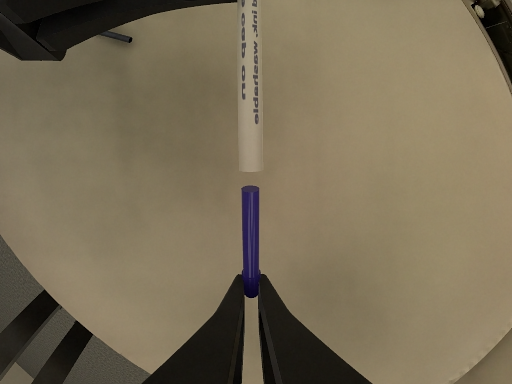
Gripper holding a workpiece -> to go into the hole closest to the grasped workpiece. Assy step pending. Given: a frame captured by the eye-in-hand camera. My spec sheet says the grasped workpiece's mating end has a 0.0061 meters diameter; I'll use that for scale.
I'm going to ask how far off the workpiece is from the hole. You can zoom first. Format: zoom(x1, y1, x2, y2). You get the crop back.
zoom(180, 130, 340, 290)
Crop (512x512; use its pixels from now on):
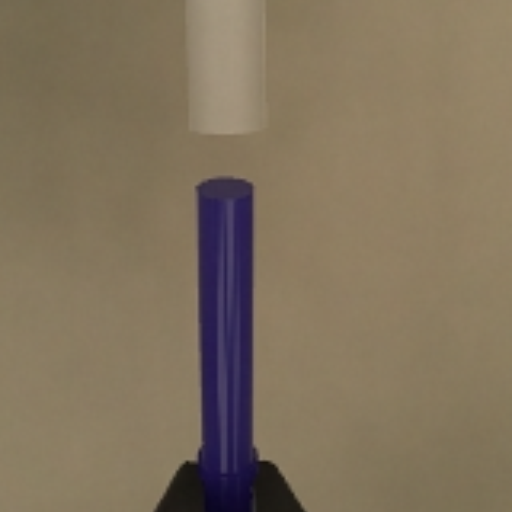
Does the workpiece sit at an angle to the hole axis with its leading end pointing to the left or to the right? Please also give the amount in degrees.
0.6° right
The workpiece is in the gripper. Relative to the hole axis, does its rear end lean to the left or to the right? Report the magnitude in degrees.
0.6° left
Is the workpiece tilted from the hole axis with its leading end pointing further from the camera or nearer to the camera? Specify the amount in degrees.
9.5° nearer
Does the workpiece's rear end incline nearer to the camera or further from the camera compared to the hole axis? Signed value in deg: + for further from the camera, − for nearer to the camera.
9.5
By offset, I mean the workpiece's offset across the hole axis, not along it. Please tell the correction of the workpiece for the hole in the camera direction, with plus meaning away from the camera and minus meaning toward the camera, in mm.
+3.9 mm
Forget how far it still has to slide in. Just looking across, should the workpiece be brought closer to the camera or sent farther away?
farther away
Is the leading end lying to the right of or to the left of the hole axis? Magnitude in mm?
0.4 mm left
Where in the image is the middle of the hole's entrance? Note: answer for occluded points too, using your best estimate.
(227, 127)
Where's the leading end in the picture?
(225, 188)
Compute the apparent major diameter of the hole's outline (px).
64
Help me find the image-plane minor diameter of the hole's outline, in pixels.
10
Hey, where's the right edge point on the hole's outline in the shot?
(259, 127)
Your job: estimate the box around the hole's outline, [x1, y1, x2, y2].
[195, 122, 259, 133]
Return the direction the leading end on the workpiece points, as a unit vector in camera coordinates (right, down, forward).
[0.00, -0.92, -0.40]
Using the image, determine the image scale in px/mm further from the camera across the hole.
1.5
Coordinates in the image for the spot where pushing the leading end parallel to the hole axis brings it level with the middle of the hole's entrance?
(224, 133)
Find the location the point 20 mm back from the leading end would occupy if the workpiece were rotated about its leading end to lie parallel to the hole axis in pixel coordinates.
(228, 364)
